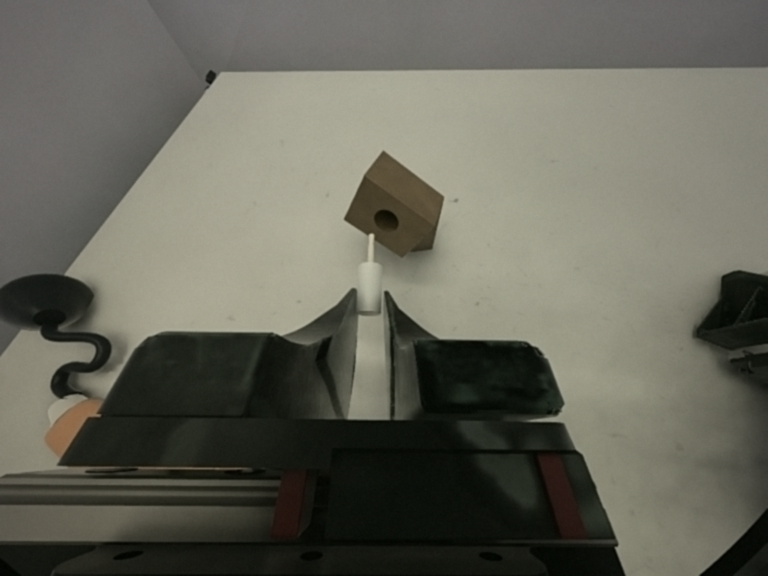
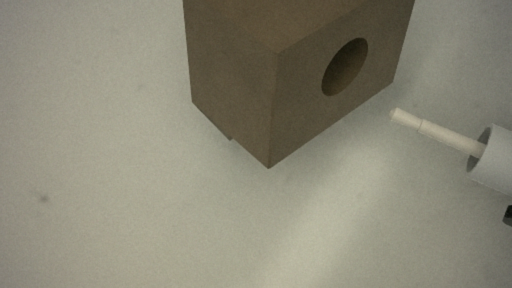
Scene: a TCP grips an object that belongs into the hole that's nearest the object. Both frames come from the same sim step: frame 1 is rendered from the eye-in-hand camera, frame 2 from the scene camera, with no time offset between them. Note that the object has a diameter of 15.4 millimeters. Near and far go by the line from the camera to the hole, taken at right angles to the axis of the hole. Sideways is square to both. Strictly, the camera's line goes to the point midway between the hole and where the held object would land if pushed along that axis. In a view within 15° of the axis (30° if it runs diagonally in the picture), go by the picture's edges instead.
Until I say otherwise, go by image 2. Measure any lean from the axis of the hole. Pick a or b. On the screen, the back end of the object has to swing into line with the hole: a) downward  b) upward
a
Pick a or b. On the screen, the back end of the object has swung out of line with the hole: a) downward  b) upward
b
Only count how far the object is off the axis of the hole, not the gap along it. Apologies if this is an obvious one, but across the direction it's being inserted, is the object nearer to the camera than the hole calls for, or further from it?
nearer
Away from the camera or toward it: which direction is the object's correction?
Away from the camera.
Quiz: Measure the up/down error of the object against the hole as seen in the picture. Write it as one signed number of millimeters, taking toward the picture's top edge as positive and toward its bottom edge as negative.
-2.9 mm
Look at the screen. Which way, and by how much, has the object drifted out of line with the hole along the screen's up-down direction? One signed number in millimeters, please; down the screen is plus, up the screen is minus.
+2.9 mm
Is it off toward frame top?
No
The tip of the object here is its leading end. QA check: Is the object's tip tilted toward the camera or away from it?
The tip is tilted 23° toward the camera.
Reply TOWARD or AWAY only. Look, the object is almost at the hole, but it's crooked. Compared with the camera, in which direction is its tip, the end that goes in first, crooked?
TOWARD
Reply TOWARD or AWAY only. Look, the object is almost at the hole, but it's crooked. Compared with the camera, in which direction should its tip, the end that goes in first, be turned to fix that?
AWAY
